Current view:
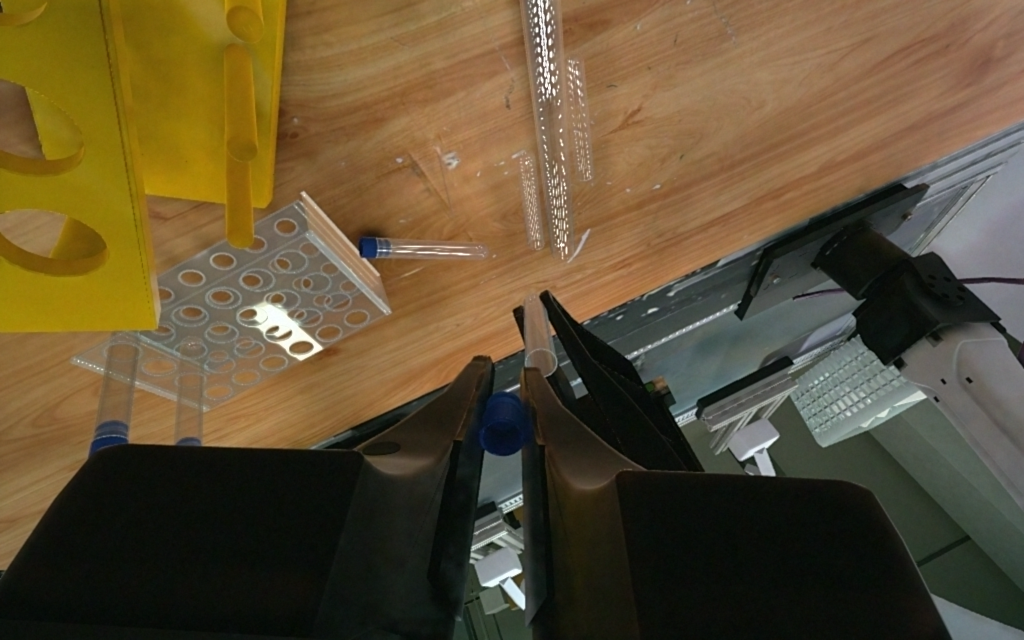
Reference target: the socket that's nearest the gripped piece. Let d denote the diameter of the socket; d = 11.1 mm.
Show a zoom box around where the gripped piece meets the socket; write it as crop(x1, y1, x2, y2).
crop(440, 310, 590, 460)
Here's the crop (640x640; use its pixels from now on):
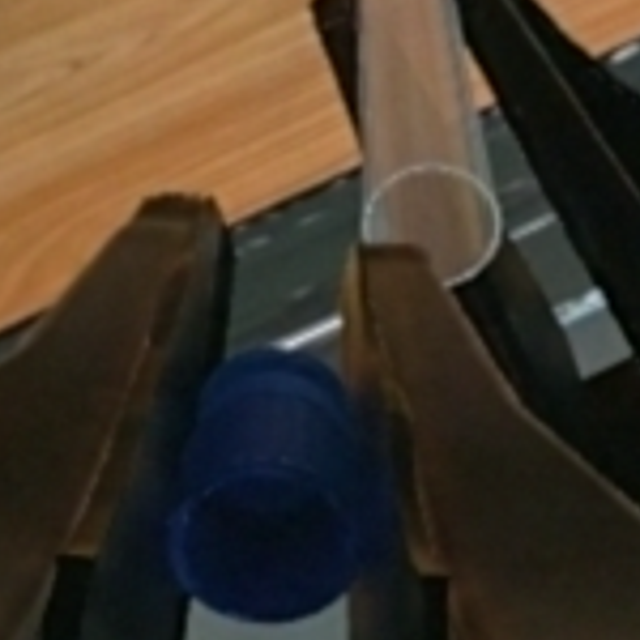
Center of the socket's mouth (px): (431, 226)
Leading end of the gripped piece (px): (275, 399)
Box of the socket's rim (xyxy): [367, 168, 495, 283]
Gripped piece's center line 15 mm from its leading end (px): (266, 530)
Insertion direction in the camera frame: [0.01, -0.35, 0.94]
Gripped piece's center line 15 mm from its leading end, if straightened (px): (269, 523)
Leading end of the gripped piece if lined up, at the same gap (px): (452, 411)

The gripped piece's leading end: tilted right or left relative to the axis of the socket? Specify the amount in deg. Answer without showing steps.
Right, 1°

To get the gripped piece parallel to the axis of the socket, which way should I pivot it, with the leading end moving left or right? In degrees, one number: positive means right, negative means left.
-1

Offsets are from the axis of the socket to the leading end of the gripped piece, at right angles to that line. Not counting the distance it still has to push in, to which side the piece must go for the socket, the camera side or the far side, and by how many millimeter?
To the far side, 1.4 mm.

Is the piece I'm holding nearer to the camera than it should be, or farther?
It's nearer than it should be.

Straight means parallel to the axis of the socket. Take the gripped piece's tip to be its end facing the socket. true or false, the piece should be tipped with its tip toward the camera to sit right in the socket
false

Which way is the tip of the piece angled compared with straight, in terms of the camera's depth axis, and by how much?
Toward the camera, 2°
